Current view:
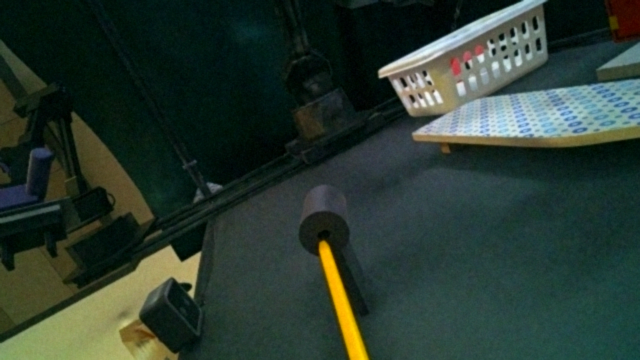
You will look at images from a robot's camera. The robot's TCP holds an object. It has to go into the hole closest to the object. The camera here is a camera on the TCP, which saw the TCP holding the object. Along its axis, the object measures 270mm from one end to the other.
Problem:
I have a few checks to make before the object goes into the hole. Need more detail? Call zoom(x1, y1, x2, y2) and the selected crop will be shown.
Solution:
zoom(280, 170, 380, 270)
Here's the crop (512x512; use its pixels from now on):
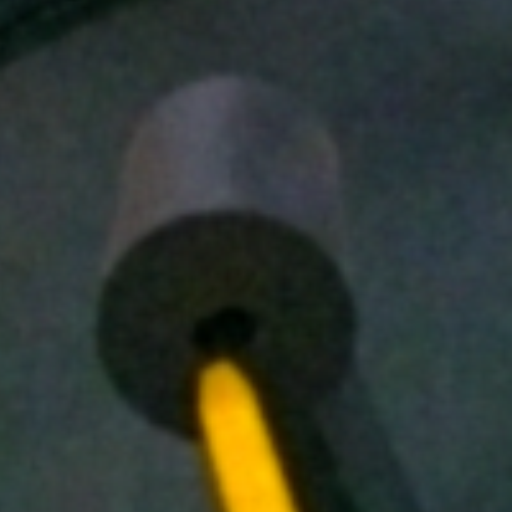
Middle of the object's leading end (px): (215, 367)
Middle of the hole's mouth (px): (225, 330)
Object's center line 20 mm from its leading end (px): (242, 451)
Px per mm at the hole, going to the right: 8.3
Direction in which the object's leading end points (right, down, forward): [-0.14, -0.30, 0.94]
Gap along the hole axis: 1.1 mm
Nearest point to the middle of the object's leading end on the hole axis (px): (224, 334)
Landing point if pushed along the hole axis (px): (215, 362)
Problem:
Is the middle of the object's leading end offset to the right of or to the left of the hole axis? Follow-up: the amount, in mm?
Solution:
Left, 0.9 mm
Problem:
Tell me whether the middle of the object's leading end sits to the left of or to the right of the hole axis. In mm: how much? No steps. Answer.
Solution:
Left, 0.9 mm
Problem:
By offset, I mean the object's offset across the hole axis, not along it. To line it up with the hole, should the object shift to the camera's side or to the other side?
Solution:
the camera's side
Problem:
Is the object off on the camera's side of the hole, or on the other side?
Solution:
the other side
